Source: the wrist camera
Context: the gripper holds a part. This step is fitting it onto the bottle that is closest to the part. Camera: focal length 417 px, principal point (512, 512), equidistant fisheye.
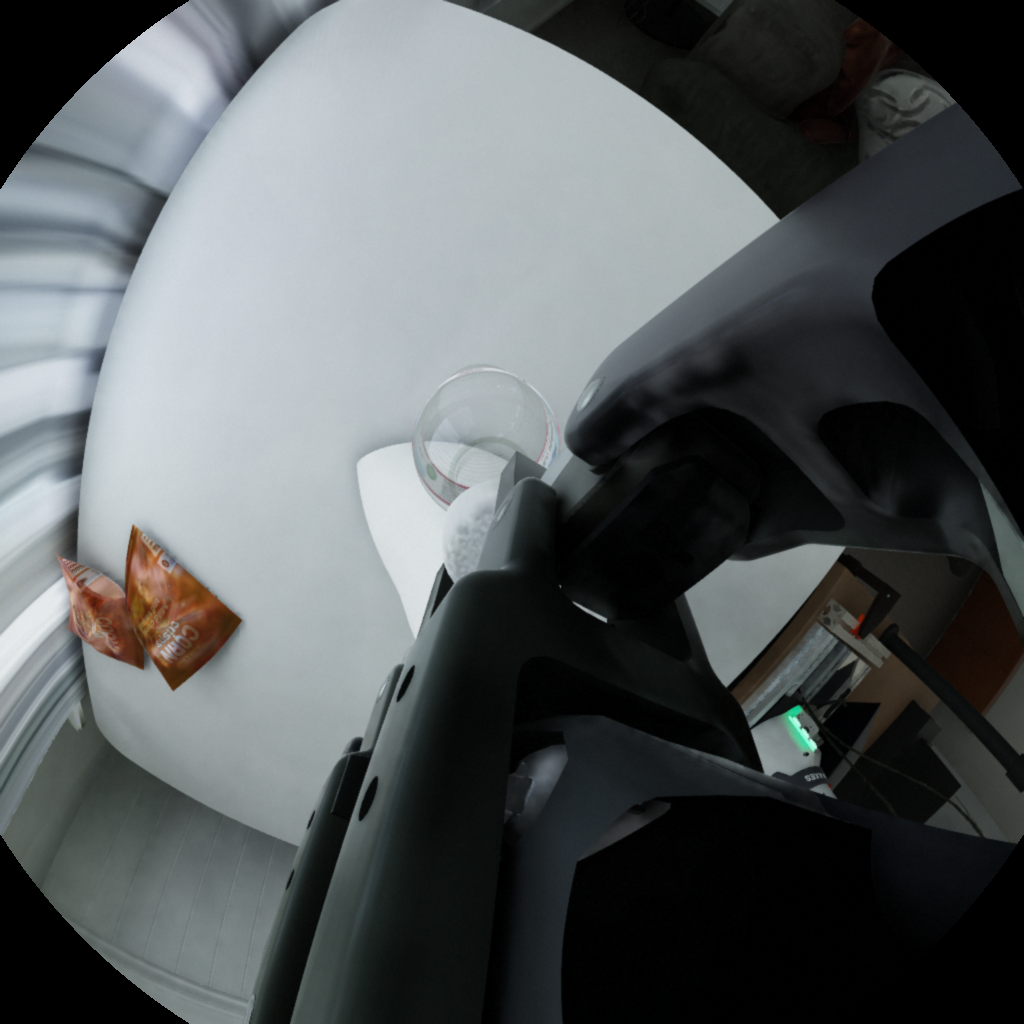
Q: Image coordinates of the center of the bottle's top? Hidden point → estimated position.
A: (492, 489)
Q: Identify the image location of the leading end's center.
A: (499, 531)
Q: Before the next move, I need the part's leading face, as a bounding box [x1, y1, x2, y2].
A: [441, 477, 555, 577]
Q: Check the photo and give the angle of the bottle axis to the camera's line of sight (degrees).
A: 19°
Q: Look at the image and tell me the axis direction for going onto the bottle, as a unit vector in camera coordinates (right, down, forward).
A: [-0.09, -0.38, 0.92]
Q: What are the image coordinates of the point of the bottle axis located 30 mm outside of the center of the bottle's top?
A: (498, 531)
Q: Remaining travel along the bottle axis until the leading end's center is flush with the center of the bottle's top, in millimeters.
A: 25.5 mm
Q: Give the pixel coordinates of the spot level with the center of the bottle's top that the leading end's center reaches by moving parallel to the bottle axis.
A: (494, 495)
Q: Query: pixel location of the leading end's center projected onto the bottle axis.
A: (497, 523)
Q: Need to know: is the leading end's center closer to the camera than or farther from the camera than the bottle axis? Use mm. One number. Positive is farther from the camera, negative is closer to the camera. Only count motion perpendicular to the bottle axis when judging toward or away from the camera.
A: 2.0
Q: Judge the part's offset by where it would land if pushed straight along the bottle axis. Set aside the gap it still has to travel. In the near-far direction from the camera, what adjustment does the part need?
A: Move it nearer the camera.
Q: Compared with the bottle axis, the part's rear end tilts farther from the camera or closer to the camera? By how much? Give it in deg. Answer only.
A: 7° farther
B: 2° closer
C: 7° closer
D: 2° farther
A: A
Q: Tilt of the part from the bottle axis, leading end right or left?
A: left
